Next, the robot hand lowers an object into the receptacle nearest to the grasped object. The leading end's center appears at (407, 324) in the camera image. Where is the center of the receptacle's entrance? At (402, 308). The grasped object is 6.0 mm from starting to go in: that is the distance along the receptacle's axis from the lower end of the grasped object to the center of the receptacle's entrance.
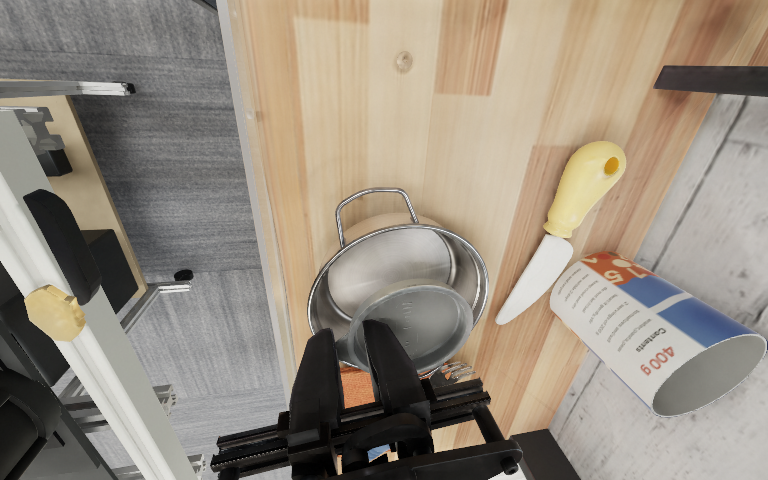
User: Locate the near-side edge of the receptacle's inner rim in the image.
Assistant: (376, 235)

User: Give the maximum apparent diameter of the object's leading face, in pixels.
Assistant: 118 px

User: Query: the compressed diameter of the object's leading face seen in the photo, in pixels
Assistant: 79 px

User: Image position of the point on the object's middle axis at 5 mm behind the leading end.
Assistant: (410, 331)

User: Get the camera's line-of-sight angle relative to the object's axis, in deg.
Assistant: 50°

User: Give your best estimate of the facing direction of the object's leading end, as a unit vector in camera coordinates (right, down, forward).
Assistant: [-0.20, -0.52, 0.83]

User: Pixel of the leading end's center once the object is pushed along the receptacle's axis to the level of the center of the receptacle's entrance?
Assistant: (404, 316)

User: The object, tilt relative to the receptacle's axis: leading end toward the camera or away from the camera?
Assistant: Toward

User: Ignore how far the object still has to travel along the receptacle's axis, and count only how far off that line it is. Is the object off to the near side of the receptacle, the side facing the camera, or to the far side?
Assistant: far

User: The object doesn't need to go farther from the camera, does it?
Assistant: No, it doesn't.

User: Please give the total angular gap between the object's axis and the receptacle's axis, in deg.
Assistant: 4°
